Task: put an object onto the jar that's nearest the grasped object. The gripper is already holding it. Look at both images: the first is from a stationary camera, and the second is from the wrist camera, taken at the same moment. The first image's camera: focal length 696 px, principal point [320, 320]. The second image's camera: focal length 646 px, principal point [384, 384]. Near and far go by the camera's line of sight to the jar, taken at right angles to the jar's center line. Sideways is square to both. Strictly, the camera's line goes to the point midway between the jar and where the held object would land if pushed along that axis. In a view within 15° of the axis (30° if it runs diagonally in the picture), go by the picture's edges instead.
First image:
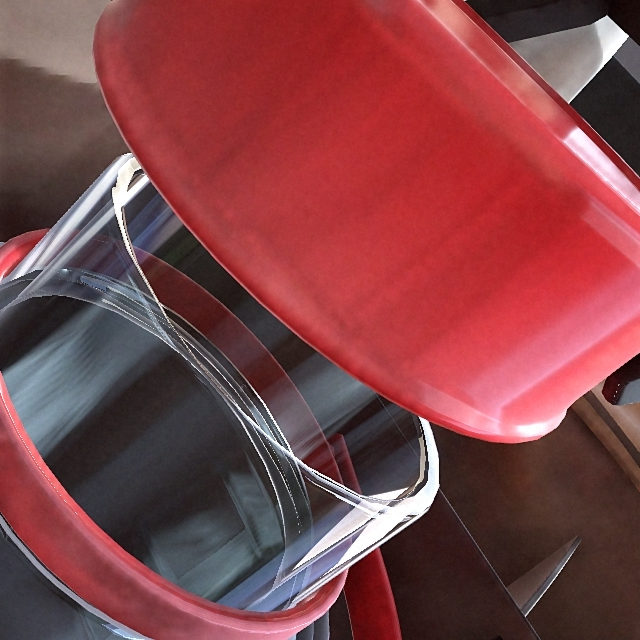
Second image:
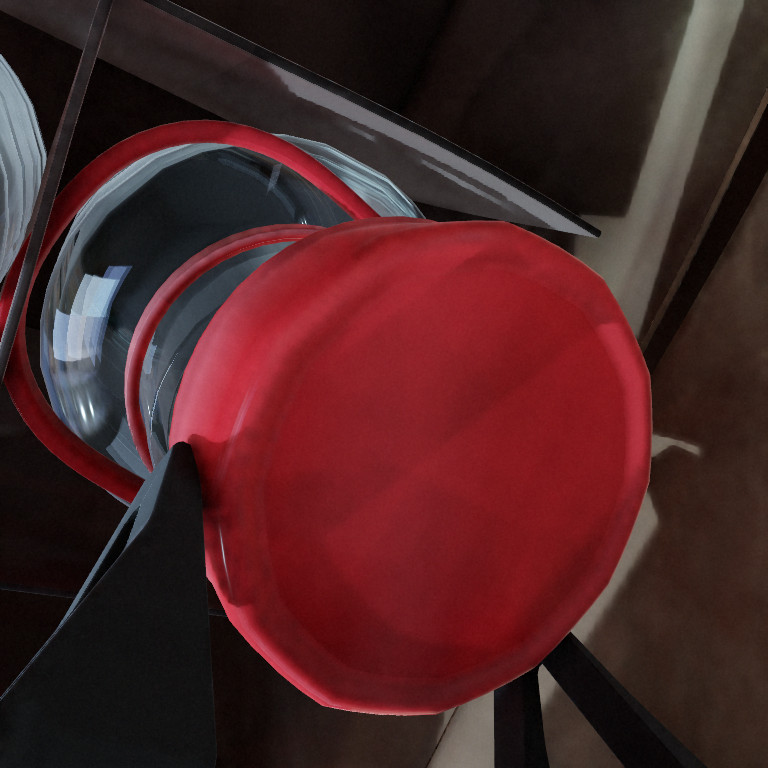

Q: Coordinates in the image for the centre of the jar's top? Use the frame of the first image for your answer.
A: [295, 316]
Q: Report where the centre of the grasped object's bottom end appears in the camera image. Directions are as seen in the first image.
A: [356, 203]
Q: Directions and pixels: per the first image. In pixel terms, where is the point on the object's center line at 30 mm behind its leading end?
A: [468, 81]
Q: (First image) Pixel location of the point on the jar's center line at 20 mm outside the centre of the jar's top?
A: [362, 257]
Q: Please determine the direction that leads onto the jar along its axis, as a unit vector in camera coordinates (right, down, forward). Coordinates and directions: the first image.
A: [-0.72, 0.62, 0.31]
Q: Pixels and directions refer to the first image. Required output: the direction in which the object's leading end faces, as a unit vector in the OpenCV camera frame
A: [-0.62, 0.63, 0.46]
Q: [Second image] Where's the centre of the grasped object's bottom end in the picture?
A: [392, 438]
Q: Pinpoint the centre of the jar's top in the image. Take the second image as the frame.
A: [327, 432]
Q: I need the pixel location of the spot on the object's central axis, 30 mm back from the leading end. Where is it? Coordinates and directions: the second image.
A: [456, 475]
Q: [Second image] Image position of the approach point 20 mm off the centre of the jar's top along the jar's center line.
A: [349, 463]
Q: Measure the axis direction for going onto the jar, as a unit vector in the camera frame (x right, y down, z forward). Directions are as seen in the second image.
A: [-0.37, -0.35, 0.86]
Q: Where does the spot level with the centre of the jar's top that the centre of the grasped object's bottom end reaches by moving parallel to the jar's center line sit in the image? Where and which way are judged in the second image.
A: [356, 398]
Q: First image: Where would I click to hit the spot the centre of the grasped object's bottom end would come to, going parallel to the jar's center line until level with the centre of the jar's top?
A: [255, 295]
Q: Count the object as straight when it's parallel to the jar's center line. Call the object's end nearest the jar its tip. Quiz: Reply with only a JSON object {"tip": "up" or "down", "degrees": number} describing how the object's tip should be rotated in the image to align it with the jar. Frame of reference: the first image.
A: {"tip": "up", "degrees": 5}
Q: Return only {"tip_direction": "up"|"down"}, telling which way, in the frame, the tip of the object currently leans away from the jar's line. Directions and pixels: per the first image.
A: {"tip_direction": "down"}
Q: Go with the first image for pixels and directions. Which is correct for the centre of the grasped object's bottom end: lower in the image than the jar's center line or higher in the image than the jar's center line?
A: Higher
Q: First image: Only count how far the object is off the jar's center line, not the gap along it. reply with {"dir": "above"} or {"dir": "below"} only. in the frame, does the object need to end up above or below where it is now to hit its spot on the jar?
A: {"dir": "below"}
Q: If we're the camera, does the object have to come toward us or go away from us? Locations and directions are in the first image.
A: away from us
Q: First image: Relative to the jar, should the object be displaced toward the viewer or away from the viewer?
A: Away from the viewer
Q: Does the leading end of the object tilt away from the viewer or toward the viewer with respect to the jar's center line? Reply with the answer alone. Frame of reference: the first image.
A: Away
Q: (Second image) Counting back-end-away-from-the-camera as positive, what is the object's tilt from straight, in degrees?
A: -5 degrees
